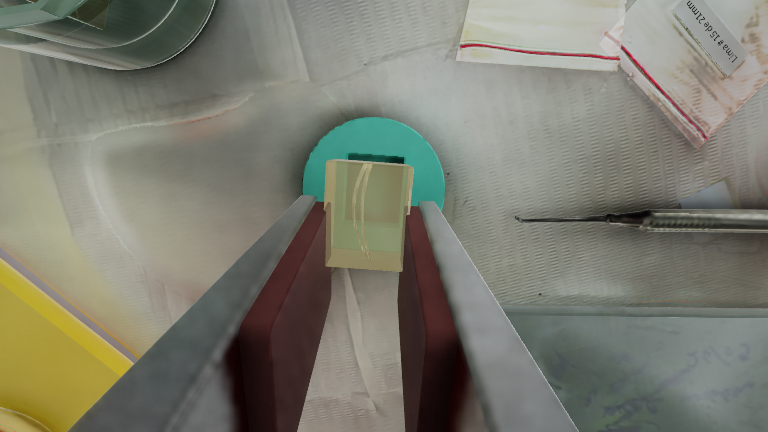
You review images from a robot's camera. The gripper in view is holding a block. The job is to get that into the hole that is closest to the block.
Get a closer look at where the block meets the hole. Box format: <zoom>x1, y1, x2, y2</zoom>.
<zoom>300, 100, 480, 280</zoom>
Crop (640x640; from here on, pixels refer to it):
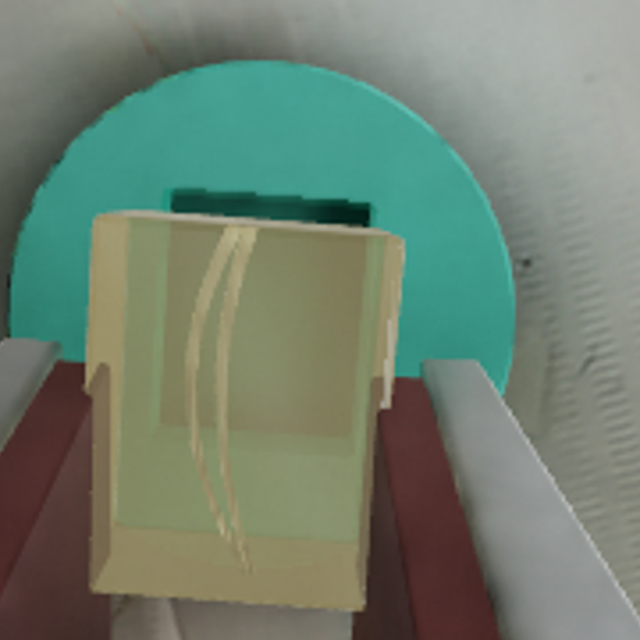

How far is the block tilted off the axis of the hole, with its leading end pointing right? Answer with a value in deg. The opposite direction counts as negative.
0
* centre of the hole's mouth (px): (260,325)
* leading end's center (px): (246,380)
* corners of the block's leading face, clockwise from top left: (127,209), (387,228), (360,543), (111,525)
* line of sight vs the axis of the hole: 7 deg
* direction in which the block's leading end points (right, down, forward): [0.00, -0.17, 0.98]

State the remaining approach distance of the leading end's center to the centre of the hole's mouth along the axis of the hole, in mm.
Unclear from nearly end-on: probably 21 to 33 mm. A side view would settle it.
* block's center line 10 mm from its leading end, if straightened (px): (239,409)
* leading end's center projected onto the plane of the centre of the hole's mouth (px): (261,322)
